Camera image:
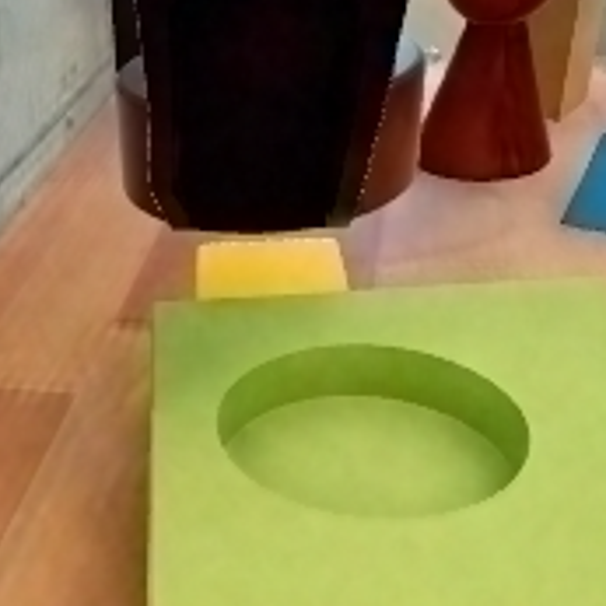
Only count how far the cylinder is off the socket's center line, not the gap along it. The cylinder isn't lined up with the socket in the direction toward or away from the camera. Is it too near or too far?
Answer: Too far
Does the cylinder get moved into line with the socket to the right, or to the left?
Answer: right
